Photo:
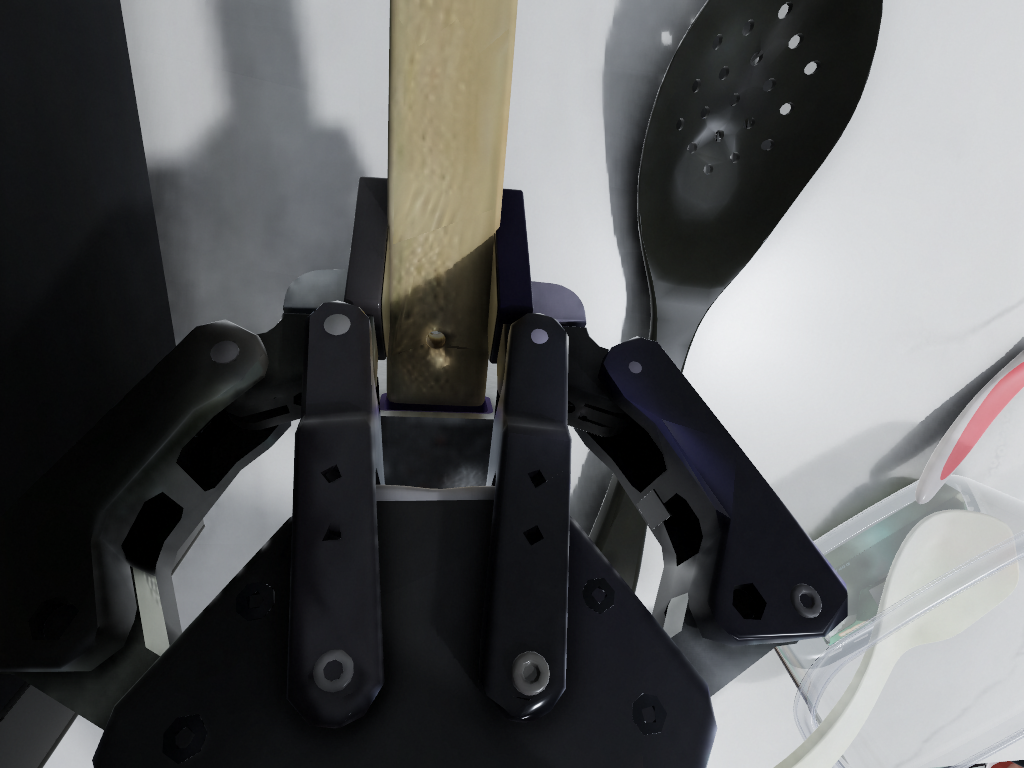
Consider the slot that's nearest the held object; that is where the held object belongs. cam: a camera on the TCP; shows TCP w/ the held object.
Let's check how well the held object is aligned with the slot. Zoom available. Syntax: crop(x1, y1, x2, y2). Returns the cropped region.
crop(110, 0, 650, 540)
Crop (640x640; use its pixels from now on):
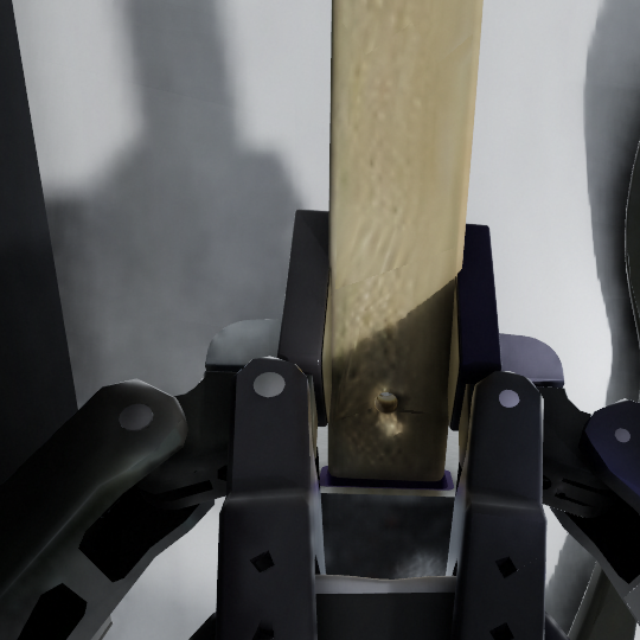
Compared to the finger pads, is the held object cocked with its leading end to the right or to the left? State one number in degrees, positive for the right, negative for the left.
-1
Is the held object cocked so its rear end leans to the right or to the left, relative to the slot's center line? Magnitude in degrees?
0°
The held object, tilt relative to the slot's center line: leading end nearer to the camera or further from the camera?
further
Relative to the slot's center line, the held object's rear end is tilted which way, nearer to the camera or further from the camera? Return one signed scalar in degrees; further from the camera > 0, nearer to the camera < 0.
-8
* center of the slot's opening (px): (387, 477)
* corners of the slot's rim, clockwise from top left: (328, 466), (444, 470), (448, 489), (323, 485)
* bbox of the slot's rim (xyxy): [323, 466, 448, 489]
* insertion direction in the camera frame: [-0.09, 0.94, 0.32]
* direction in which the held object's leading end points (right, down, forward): [-0.11, 0.89, 0.45]
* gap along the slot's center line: 0.12 cm
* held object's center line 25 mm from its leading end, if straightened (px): (392, 361)
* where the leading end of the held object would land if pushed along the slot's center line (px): (386, 476)
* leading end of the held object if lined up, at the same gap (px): (387, 472)
